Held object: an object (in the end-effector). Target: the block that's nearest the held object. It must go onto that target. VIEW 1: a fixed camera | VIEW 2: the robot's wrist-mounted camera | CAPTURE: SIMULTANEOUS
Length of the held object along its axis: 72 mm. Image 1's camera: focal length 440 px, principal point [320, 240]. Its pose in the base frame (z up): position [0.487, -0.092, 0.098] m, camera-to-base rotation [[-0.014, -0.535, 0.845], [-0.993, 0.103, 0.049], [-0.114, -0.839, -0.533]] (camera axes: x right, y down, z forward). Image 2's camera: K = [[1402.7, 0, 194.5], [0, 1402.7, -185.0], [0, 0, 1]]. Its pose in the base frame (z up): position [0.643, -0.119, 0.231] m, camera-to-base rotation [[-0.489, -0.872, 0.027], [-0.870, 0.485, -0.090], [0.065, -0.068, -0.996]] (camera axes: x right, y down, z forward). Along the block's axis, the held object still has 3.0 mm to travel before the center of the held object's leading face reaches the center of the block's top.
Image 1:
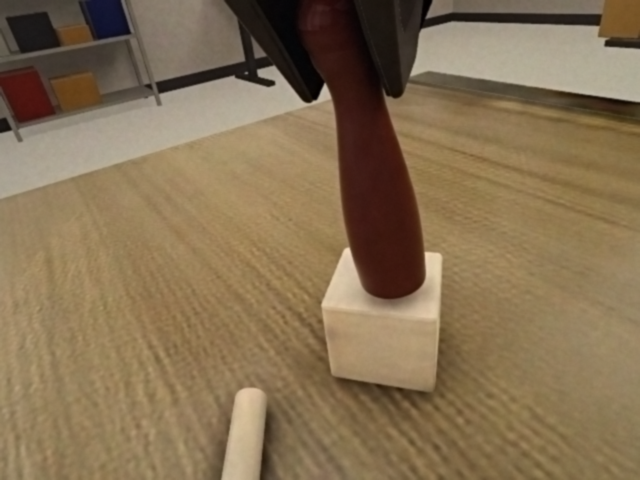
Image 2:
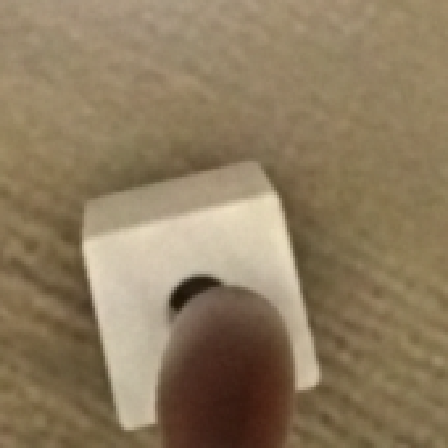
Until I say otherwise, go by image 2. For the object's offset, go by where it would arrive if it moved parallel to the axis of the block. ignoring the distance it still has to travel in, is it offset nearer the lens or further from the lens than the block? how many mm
further from the lens, 4 mm

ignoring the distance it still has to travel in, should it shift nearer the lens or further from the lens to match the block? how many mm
nearer the lens, 4 mm

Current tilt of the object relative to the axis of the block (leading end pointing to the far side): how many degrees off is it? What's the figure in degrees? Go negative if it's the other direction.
-2

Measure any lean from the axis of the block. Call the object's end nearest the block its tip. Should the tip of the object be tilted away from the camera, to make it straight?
Yes

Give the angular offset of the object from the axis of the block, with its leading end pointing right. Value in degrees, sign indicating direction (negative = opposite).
6

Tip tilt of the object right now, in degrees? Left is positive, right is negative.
-6°
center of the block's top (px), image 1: [384, 277]
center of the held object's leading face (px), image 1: [392, 278]
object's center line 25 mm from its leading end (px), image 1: [379, 196]
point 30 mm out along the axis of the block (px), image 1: [380, 179]
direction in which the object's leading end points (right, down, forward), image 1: [0.22, 0.82, 0.53]
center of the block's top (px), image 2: [201, 313]
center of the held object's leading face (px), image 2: [229, 343]
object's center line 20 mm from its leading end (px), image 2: [229, 399]
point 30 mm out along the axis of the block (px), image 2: [218, 381]
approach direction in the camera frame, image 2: [-0.07, 0.07, 1.00]
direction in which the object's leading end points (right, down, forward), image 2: [0.03, 0.01, 1.00]
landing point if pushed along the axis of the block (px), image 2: [227, 337]
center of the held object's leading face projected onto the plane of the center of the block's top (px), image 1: [393, 287]
